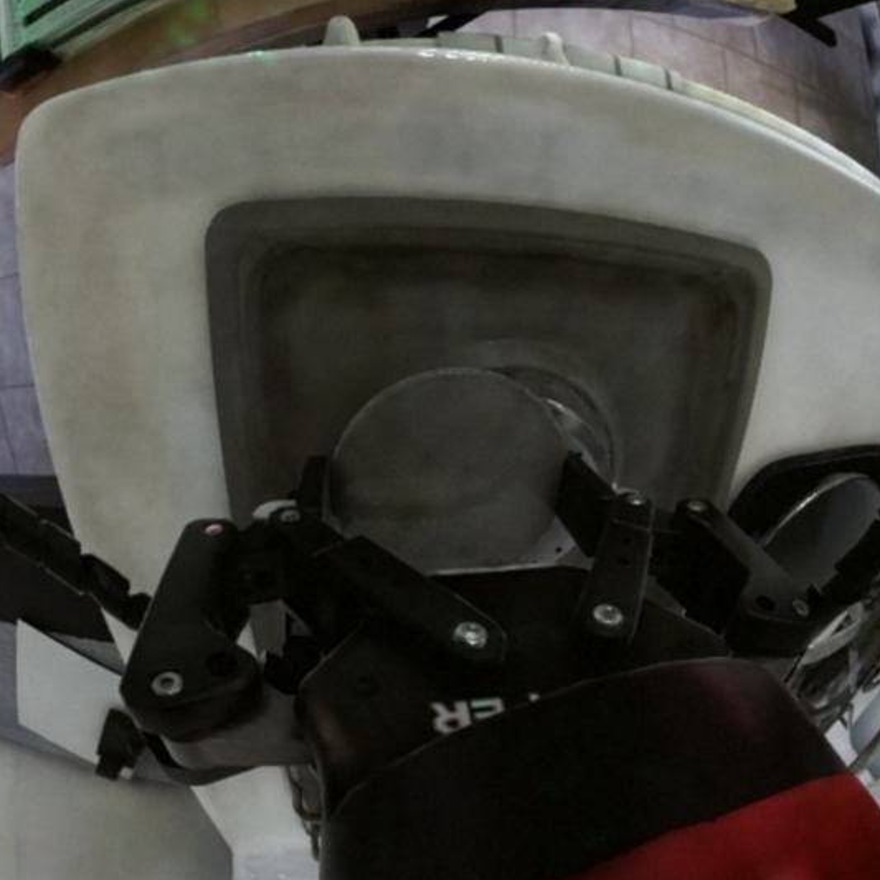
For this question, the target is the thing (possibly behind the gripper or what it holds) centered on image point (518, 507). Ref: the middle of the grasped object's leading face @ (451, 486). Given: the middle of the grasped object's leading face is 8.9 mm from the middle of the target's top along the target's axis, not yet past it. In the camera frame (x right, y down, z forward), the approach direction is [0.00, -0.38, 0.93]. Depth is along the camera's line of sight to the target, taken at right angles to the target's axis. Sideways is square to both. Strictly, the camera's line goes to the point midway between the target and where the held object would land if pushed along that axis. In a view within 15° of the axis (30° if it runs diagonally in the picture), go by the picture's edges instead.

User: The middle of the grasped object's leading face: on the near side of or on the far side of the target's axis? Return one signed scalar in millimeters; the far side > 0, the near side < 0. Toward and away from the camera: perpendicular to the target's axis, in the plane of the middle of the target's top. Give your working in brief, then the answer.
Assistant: Leading end at (451, 486), target at (518, 507)
Gap along the axis ≈ 8.9 mm
Pushed straight on, it lands at (447, 474)
Its miss has a component of 59.6 px to the near side
Scale that way ≈ 2.32 px/mm
Offset = 59.6 / 2.32 = 25.7 mm
So: -25.7
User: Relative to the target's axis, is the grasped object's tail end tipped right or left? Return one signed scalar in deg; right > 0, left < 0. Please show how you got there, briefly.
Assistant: Leading end at (451, 486)
10 mm back along its center line: (457, 500)
If it were straight, that would be at (456, 500)
The difference has a component of 1.2 px right
At about 3.13 px/mm, that's 1.2 / 3.13 = 0.4 mm
Its tail end leans asin(0.4 / 10) = 2° that way, so its leading end points left
So: 2
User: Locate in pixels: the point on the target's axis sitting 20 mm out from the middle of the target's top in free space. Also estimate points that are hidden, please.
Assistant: (533, 537)
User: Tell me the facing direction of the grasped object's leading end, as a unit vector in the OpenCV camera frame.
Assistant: [-0.04, -0.36, 0.93]
